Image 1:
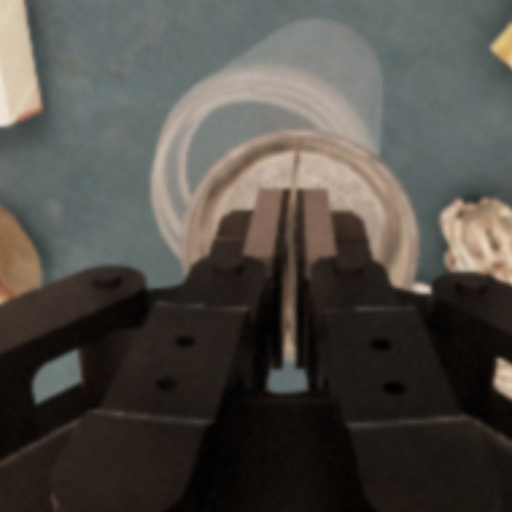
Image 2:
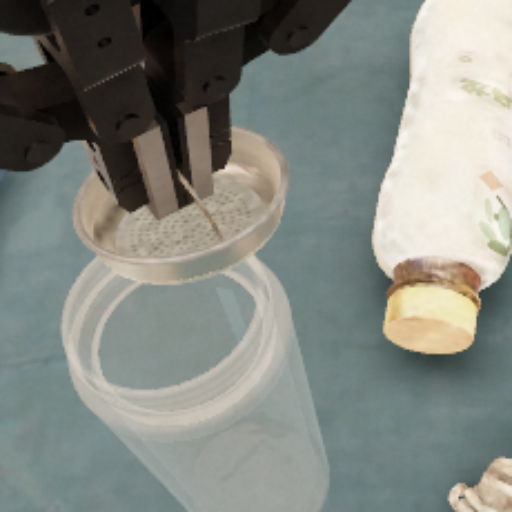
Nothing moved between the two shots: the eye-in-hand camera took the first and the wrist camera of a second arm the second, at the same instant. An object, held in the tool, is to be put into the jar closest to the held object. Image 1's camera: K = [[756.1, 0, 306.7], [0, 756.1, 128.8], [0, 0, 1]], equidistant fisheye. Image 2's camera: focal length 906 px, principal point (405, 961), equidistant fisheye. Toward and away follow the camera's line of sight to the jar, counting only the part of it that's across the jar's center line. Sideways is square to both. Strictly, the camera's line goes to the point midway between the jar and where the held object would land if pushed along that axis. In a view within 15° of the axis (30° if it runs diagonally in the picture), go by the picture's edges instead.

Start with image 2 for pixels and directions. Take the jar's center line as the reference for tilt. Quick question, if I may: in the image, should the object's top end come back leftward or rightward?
It should come back 5° leftward.
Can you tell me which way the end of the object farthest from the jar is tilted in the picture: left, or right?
Right
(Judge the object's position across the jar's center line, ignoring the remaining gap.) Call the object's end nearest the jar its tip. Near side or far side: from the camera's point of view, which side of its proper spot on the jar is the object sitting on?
Far side
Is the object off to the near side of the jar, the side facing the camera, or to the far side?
far
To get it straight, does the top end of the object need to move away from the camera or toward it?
Toward
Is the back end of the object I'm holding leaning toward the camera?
No.
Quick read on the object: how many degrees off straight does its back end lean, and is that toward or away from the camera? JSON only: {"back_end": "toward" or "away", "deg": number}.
{"back_end": "away", "deg": 10}
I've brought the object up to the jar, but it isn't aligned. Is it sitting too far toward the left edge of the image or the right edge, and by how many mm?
The right edge, 16 mm
